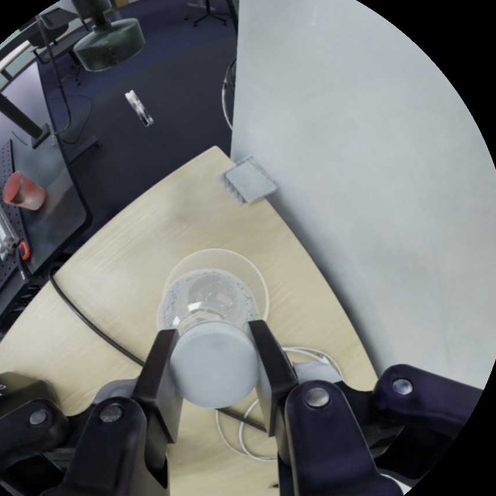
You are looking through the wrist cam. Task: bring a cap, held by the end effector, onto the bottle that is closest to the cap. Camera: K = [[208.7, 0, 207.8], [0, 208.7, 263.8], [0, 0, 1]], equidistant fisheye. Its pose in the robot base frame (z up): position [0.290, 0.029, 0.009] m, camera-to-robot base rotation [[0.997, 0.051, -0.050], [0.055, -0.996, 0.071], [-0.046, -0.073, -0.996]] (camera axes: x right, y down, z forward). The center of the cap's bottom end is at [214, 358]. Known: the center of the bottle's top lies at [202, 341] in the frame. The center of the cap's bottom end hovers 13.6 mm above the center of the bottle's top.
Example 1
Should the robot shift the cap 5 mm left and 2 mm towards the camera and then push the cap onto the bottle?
Yes. It's already straight, so go ahead.
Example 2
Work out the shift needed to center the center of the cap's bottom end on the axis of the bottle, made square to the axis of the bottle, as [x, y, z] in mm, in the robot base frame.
[-5.3, 2.0, 0.0]
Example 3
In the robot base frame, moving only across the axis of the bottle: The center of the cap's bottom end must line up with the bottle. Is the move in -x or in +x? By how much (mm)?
5 mm -x
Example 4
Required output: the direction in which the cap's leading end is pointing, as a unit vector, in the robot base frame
[-0.01, -0.01, -1.00]
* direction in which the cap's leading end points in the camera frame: [0.04, 0.08, 1.00]
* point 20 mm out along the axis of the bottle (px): [198, 359]
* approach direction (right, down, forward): [0.05, 0.07, 1.00]
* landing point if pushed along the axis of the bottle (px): [215, 346]
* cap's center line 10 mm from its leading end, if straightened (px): [214, 370]
